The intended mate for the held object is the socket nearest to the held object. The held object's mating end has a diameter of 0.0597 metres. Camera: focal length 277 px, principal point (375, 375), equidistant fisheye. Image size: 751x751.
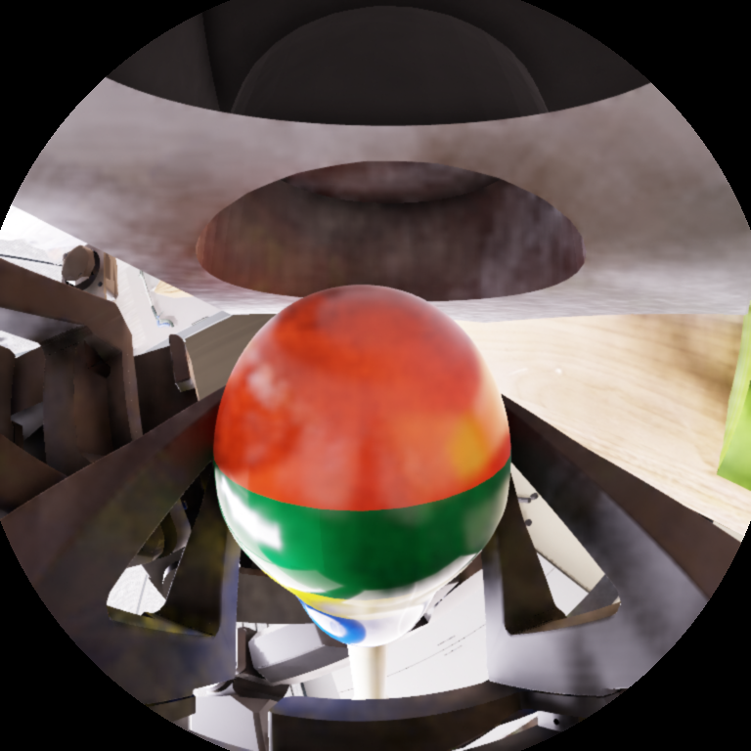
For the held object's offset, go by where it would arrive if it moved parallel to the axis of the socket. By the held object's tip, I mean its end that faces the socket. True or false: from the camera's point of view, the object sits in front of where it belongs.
False

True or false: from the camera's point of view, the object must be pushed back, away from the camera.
False

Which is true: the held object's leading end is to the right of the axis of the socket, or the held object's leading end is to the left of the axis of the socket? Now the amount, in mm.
left, 5 mm

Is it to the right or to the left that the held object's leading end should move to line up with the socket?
right

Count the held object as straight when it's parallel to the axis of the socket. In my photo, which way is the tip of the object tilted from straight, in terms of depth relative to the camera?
Away from the camera

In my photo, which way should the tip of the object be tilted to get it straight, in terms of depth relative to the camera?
Toward the camera

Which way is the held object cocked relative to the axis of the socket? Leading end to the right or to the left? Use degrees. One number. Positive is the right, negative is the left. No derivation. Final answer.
-1

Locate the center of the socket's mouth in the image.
(390, 273)

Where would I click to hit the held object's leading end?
(361, 289)

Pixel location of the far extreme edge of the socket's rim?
(384, 301)

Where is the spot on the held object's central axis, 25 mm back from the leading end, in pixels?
(361, 413)

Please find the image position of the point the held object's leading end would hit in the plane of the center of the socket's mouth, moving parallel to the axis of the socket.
(361, 282)

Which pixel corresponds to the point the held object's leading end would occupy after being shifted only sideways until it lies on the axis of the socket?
(390, 281)
